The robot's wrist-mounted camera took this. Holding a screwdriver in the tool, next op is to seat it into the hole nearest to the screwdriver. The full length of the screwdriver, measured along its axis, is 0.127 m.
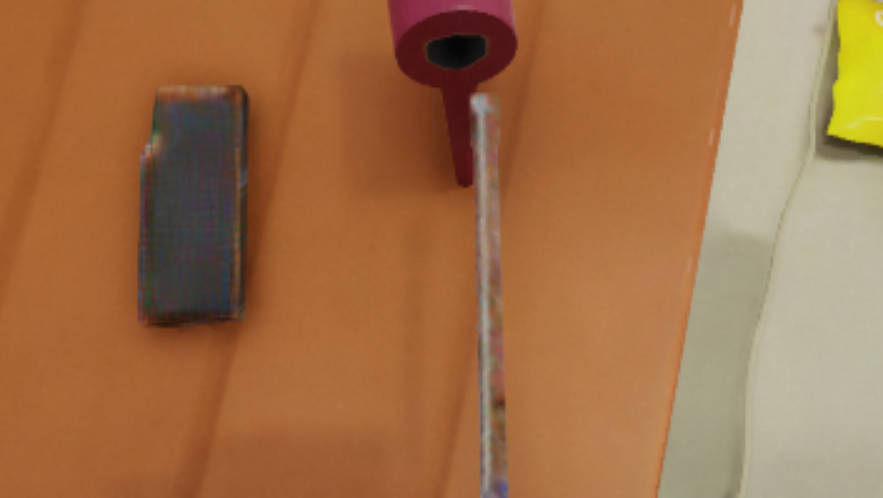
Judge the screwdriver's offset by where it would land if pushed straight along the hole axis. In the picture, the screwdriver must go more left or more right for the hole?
More left

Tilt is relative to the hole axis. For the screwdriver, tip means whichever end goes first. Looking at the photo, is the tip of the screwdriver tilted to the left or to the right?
To the right.

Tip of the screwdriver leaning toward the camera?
No

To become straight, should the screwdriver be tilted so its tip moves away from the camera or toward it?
It should be tilted so its tip moves toward the camera.

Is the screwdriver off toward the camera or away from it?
away

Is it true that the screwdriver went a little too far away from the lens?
Yes

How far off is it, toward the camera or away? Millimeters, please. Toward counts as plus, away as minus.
-3.1 mm
